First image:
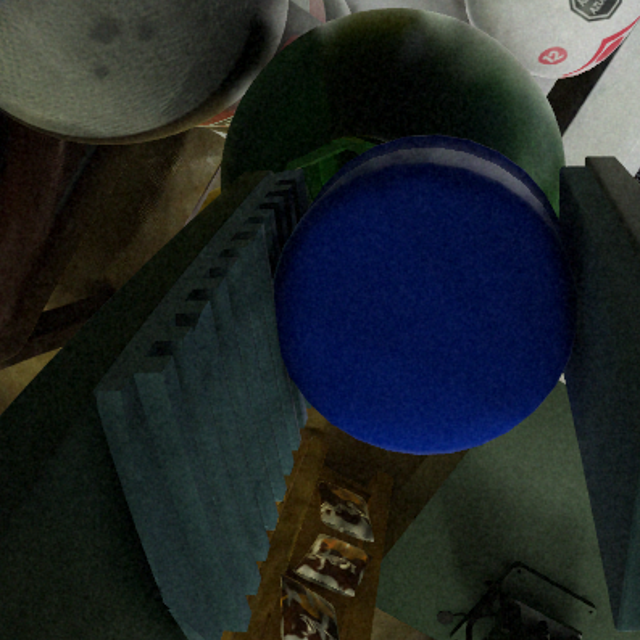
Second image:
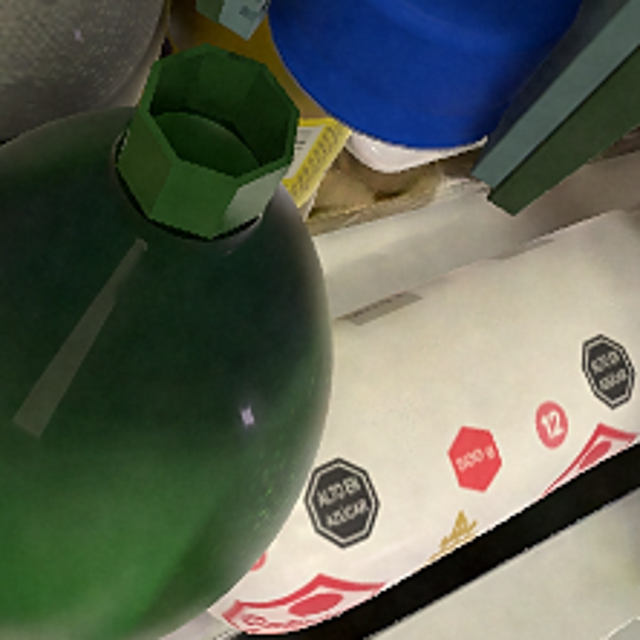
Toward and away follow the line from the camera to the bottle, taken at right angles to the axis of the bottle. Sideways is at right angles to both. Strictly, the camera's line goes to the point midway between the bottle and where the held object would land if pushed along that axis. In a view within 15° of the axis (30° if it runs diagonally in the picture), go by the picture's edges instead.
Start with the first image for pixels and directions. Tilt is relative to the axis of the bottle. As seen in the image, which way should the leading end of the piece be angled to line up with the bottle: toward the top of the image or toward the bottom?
bottom

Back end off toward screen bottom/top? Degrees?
Toward screen bottom, 5°

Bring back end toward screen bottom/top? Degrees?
Toward screen top, 5°

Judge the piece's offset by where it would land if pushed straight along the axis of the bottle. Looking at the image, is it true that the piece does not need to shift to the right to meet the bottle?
Yes

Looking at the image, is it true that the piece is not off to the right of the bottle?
No

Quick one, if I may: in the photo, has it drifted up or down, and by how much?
Down, 2.5 mm

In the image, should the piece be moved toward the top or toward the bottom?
Top

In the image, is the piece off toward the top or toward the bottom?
Bottom
